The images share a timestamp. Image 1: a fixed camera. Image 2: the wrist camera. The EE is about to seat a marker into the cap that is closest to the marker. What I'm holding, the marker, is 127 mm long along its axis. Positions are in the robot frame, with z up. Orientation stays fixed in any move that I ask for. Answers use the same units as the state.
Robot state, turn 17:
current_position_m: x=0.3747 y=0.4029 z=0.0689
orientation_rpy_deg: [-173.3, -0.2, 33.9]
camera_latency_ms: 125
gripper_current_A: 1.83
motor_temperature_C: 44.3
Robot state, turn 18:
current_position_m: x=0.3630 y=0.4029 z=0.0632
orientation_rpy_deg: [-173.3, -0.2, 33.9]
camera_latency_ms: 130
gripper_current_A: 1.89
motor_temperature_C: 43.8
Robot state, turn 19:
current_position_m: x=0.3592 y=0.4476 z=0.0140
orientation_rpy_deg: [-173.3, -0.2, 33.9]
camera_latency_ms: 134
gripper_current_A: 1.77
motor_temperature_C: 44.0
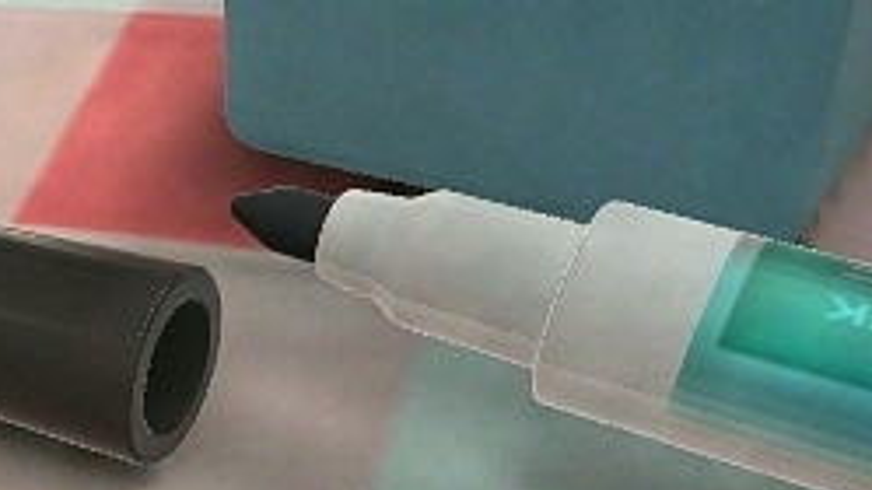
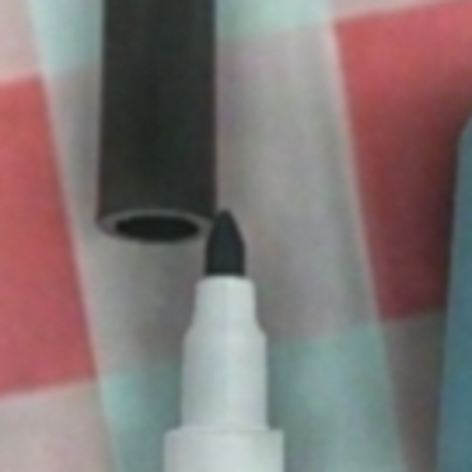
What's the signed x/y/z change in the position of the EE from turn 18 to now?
x=-0.0038 y=0.0447 z=-0.0492

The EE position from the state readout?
x=0.3592 y=0.4476 z=0.0140

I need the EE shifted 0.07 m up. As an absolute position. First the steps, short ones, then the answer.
Now at x=0.3592 y=0.4476 z=0.0140
Move by x=0.0000 y=0.0000 z=0.0700
x: 0.3592 + 0.0000 = 0.3592
y: 0.4476 + 0.0000 = 0.4476
z: 0.0140 + 0.0700 = 0.0840
=> x=0.3592 y=0.4476 z=0.0840
